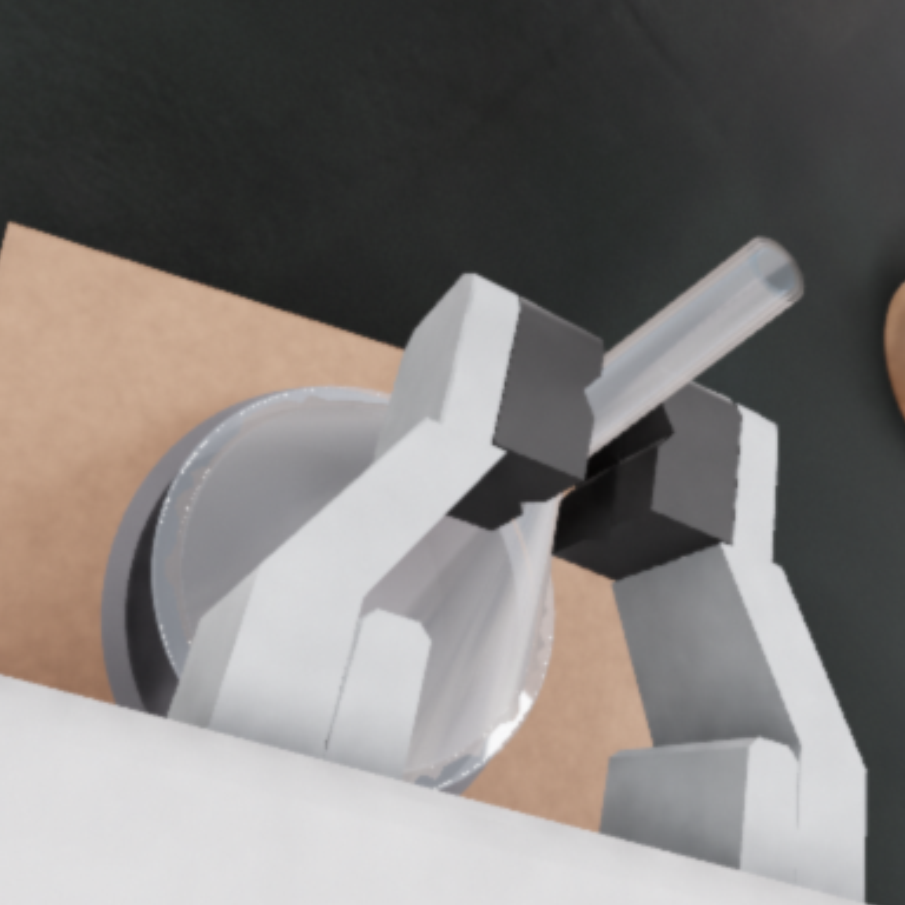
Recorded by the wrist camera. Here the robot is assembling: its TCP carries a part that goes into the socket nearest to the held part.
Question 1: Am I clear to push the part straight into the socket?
Not yet. Swing the part's back end 11° down in the image, pivoting on its leading end. Move the part 3.8 mm down in the image and 2.3 mm farther from the camera. Then slide it straight in.
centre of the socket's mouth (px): [344, 608]
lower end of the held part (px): [372, 577]
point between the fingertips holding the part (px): [592, 361]
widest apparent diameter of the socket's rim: 424 px
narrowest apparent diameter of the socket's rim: 391 px
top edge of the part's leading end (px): [316, 388]
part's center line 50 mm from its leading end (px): [546, 443]
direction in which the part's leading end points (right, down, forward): [-0.47, 0.38, 0.80]
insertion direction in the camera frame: [-0.52, 0.20, 0.83]
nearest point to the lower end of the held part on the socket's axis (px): [390, 599]
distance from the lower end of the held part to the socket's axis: 4.5 mm
